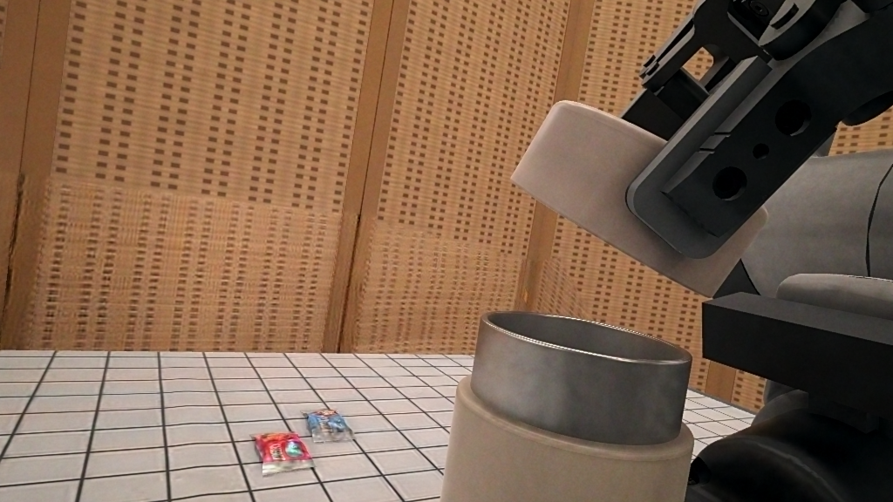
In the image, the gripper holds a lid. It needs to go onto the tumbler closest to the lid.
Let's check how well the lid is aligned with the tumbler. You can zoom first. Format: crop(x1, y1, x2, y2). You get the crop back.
crop(410, 90, 820, 500)
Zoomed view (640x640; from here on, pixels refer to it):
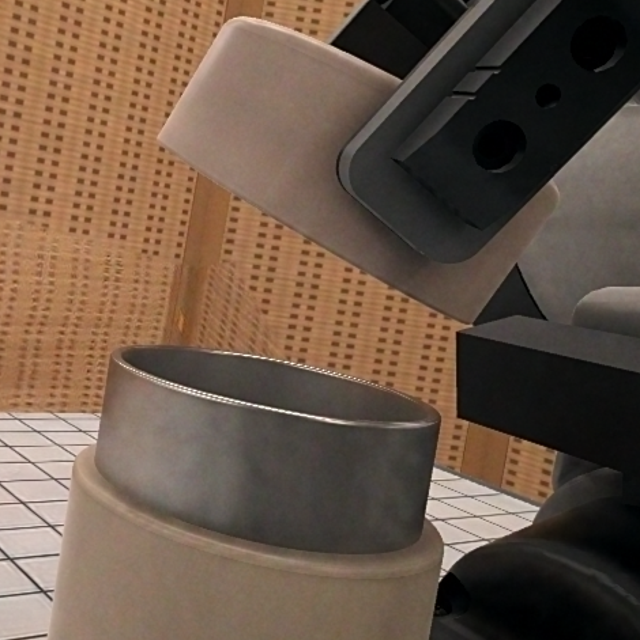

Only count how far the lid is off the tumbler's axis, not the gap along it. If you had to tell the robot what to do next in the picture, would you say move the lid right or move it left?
I'd say move it left.

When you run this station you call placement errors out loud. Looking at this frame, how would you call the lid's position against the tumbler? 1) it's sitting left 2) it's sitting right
2

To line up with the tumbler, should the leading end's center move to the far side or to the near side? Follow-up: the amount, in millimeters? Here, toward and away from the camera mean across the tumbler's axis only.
near side, 7.0 mm

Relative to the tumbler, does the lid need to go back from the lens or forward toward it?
Forward toward the lens, 7.0 mm.

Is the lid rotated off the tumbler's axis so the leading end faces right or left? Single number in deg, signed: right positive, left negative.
-23

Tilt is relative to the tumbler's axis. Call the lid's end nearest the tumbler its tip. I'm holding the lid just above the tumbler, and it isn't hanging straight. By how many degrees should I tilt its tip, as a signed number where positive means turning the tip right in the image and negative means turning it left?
23°

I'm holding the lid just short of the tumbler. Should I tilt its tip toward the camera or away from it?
Toward the camera.

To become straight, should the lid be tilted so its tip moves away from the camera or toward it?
It should be tilted so its tip moves toward the camera.

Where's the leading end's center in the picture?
(305, 227)

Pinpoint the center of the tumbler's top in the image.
(268, 377)

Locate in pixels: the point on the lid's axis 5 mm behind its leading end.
(321, 204)

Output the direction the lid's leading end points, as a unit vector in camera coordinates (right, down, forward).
[-0.49, 0.85, 0.22]

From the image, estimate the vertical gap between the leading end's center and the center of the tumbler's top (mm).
27.4 mm

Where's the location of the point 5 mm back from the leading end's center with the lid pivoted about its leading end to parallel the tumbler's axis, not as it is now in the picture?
(310, 200)

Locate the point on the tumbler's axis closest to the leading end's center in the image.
(293, 224)

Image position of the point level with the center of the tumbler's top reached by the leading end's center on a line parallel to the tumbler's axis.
(281, 374)
